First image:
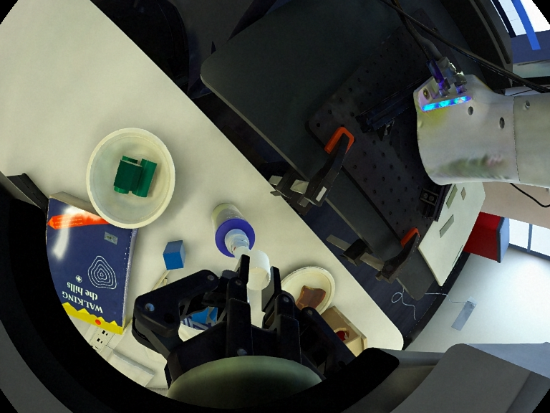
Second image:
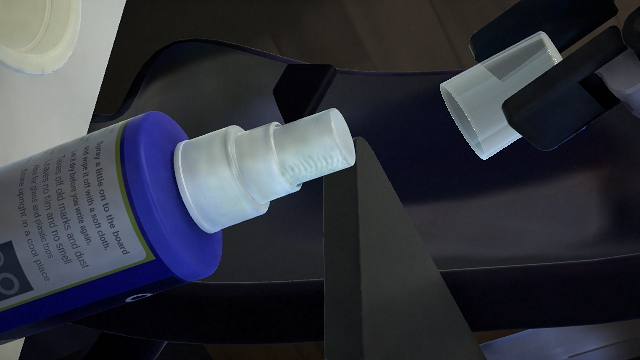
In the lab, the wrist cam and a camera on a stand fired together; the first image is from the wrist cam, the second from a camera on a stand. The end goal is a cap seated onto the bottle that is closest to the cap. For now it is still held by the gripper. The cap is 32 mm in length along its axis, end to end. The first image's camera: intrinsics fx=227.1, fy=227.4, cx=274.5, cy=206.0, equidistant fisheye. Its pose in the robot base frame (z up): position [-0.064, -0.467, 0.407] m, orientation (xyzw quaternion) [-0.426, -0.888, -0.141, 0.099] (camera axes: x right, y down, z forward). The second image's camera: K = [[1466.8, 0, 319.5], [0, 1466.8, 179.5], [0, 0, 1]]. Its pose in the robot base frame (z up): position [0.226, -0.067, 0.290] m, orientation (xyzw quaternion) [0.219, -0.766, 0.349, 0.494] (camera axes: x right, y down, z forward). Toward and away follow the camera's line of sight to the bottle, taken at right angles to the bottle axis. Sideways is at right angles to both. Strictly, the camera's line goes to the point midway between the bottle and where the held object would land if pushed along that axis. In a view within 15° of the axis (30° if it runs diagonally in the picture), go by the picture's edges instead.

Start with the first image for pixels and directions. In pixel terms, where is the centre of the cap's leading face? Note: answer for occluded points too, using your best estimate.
(255, 262)
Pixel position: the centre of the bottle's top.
(242, 253)
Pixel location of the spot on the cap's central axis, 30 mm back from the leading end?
(257, 278)
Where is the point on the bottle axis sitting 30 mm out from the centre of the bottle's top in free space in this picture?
(247, 265)
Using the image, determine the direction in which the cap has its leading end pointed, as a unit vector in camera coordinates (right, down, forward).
[-0.11, -0.19, 0.97]
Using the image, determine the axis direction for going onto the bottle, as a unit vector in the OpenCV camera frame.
[-0.30, -0.17, 0.94]
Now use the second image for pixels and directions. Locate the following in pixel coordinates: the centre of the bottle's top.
(344, 136)
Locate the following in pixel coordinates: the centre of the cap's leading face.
(462, 122)
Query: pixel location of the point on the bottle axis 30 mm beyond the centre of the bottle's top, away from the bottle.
(443, 100)
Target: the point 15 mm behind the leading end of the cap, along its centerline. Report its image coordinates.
(509, 94)
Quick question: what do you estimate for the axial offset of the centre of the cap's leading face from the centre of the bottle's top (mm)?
32.7 mm
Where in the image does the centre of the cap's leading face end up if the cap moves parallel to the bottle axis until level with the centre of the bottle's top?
(355, 159)
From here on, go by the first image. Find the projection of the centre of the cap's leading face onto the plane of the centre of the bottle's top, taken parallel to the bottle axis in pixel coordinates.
(248, 249)
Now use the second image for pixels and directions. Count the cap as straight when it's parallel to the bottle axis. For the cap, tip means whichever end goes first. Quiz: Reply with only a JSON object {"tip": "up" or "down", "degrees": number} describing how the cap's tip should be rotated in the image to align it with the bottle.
{"tip": "up", "degrees": 11}
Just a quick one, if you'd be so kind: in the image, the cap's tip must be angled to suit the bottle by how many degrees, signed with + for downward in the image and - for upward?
-11°
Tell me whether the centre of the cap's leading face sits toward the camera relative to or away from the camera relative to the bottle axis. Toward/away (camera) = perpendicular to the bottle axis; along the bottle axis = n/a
Away
